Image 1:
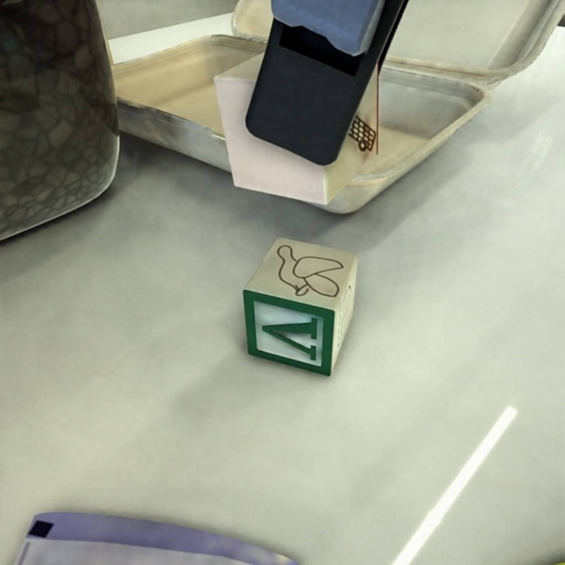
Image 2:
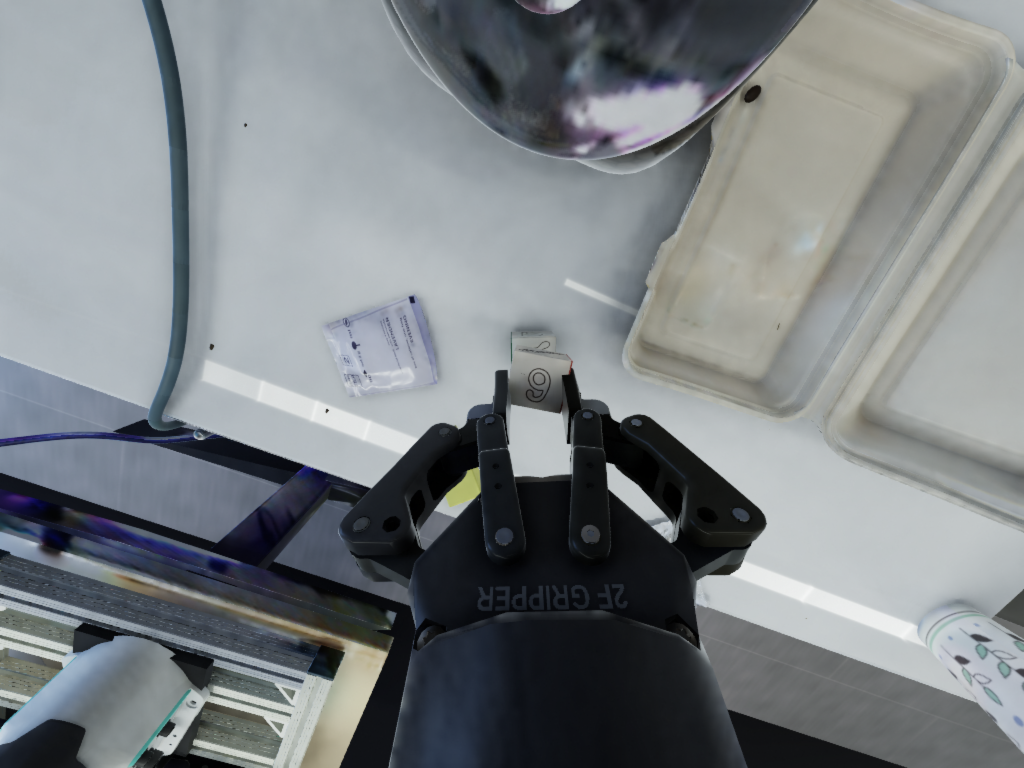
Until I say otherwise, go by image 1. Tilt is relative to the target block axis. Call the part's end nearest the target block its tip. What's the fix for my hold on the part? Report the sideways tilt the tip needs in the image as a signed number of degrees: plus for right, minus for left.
-6°

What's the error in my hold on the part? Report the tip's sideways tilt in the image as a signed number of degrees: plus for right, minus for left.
6°

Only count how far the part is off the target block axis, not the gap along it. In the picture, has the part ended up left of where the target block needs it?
No

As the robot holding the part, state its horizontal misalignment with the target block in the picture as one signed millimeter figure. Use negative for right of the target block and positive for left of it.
-0.8 mm

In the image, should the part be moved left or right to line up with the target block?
Left

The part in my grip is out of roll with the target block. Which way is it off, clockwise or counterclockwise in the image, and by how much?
Clockwise, by 12°.

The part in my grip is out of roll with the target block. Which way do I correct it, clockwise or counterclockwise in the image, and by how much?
Counterclockwise, by 12°.
